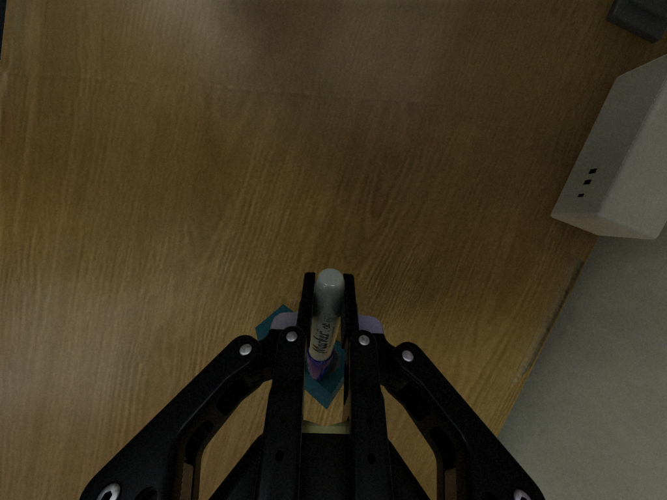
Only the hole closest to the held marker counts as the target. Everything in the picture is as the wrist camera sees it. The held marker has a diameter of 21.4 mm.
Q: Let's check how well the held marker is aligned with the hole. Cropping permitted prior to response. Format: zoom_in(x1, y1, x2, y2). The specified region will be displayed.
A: zoom_in(270, 320, 370, 420)
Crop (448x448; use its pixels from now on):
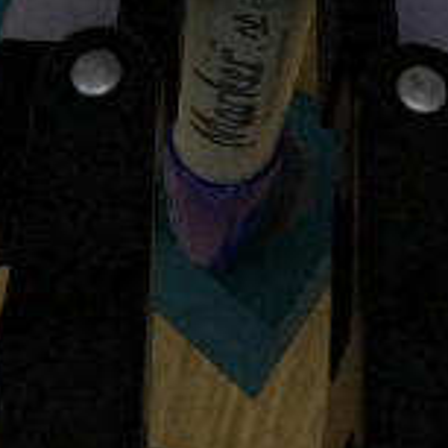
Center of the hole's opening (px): (246, 172)
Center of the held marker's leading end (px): (211, 227)
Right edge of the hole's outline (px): (304, 183)
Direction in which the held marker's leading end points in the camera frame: [-0.10, 0.75, 0.65]
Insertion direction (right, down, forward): [-0.11, 0.77, 0.63]
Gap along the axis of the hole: 3 mm
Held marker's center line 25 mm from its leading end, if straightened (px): (219, 171)
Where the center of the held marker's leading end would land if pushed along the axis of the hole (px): (210, 233)
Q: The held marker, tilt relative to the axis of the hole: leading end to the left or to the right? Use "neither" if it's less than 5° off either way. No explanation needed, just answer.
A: neither
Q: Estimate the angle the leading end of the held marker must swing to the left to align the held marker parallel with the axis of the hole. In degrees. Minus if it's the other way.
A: +0.1
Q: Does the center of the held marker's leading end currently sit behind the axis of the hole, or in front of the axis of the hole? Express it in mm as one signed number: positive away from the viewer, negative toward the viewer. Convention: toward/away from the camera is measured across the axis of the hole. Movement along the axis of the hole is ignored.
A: -14
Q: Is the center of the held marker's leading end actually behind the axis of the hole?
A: No
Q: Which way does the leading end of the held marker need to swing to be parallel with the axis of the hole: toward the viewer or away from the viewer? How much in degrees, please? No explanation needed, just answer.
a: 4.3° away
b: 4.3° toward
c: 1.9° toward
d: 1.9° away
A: c
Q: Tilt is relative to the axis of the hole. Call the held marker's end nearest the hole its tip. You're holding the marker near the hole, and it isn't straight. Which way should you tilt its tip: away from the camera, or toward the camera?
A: toward
